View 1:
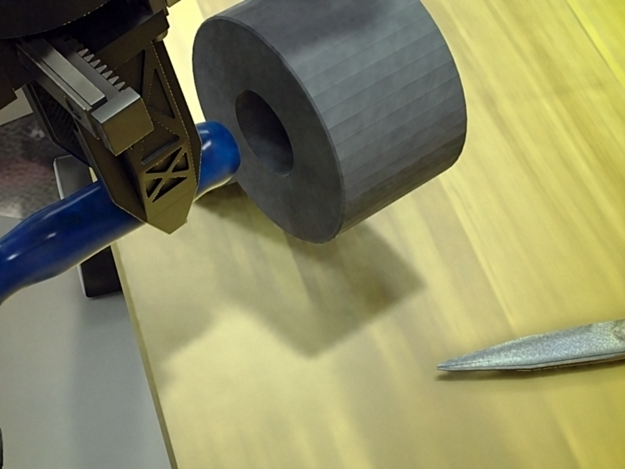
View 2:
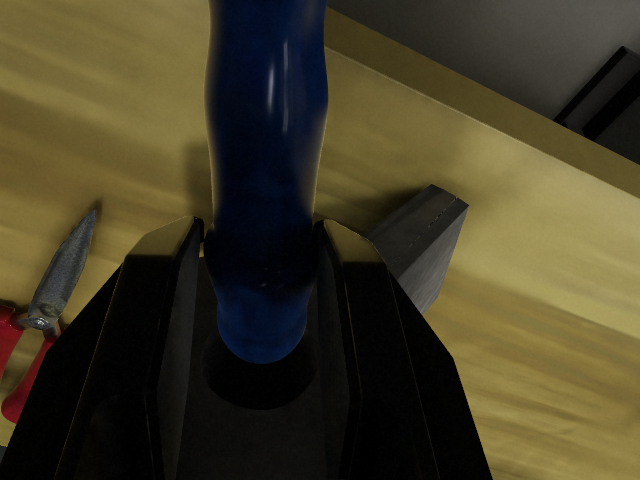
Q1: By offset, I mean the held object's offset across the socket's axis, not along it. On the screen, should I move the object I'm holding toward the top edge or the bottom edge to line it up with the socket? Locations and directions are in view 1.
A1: bottom
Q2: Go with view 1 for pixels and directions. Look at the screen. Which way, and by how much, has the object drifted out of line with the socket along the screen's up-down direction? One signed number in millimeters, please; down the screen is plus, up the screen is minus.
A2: -2.5 mm
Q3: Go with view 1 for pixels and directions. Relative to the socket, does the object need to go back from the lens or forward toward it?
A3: Back from the lens, 2.2 mm.
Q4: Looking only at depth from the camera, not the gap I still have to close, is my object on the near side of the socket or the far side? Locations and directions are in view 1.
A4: It's on the near side.
